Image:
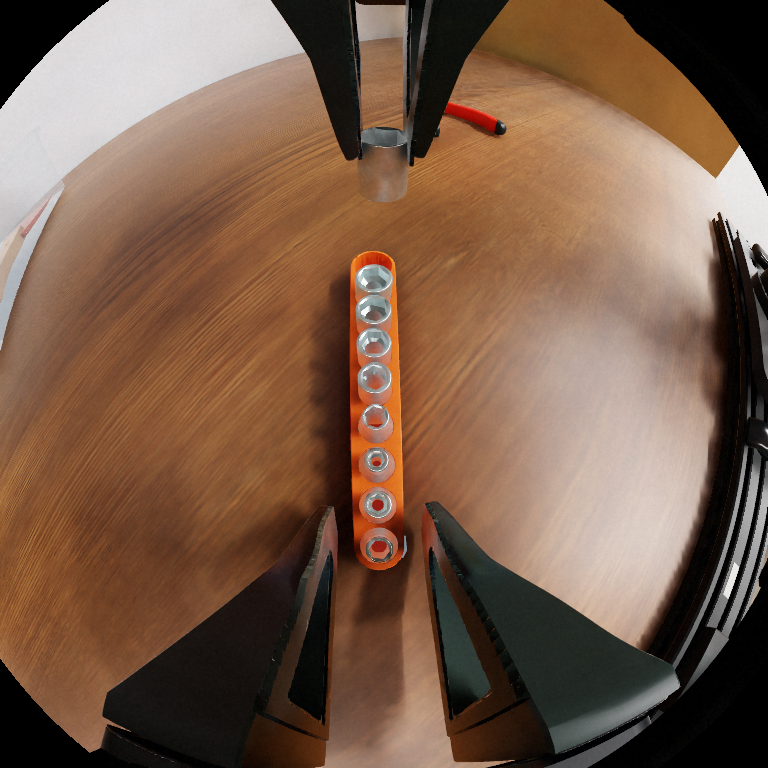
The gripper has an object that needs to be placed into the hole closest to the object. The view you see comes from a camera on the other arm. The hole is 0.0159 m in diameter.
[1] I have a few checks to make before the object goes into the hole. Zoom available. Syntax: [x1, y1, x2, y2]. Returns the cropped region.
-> [270, 50, 510, 290]
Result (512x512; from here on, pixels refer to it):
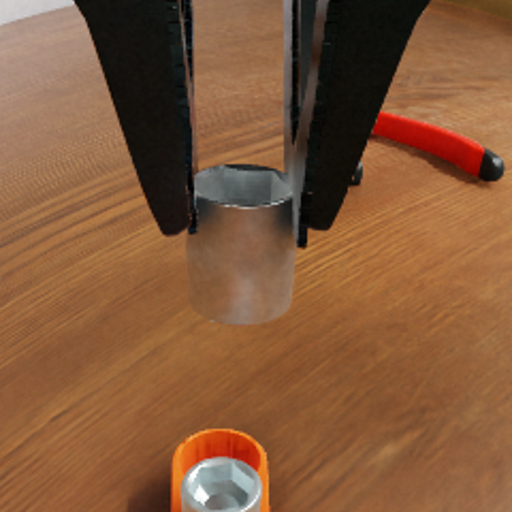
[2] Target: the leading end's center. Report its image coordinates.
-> (239, 299)
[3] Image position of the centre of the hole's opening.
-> (219, 458)
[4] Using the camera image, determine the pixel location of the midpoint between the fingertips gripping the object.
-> (243, 223)
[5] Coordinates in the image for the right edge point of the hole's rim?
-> (260, 459)
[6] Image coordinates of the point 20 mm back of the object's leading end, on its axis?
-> (243, 186)
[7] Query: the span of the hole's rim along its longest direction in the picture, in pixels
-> 81 px
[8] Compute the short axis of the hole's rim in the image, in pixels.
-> 57 px
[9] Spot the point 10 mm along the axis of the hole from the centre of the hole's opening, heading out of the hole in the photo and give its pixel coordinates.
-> (219, 422)
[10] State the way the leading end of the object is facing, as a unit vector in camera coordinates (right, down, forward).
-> [-0.03, 0.37, 0.93]
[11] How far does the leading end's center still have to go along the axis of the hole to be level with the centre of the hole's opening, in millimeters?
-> 39.8 mm
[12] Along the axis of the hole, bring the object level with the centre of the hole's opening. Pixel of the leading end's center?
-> (235, 467)
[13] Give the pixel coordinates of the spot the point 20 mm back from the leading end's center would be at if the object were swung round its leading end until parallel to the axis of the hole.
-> (242, 185)
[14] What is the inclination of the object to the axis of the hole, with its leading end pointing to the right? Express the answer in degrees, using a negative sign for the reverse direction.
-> 0
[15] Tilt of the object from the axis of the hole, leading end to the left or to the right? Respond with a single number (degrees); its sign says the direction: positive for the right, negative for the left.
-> 0
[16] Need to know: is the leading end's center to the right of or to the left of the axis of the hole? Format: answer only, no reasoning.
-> Right
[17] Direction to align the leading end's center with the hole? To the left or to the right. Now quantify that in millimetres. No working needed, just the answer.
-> Left, 3.2 mm
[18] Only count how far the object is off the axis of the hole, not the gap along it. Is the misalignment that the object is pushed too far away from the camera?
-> No
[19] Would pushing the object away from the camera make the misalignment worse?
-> No
